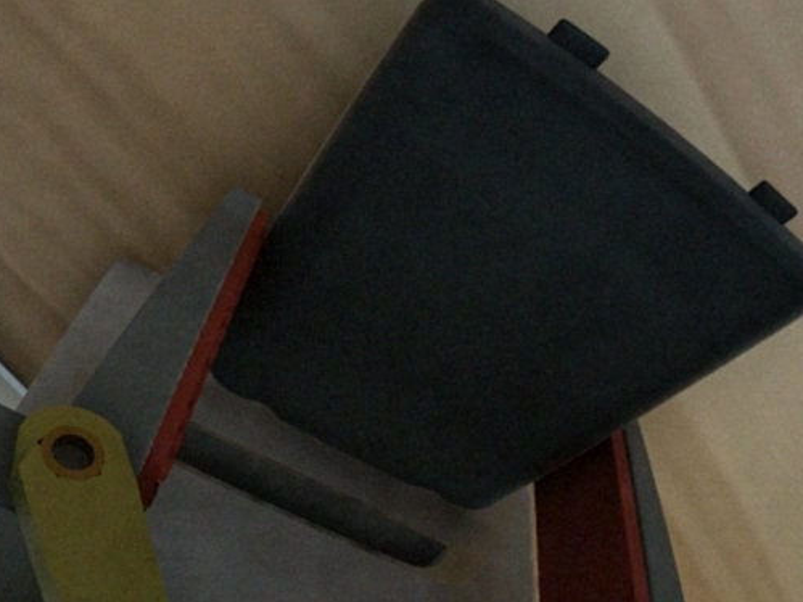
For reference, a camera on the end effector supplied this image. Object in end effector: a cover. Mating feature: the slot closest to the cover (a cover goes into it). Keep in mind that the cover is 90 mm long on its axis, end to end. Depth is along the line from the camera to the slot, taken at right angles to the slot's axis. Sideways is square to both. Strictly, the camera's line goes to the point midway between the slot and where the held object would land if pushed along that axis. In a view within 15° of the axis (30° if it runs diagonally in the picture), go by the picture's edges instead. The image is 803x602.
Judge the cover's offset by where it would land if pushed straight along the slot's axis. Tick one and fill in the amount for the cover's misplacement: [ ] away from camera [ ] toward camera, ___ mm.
Away from camera, 17.9 mm
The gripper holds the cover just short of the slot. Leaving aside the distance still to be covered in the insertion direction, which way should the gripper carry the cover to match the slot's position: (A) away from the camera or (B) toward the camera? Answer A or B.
B
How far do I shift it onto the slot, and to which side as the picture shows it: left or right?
3.7 mm to the left
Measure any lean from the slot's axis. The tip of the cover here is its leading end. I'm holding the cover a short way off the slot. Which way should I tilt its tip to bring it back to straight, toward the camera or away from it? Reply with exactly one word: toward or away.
toward
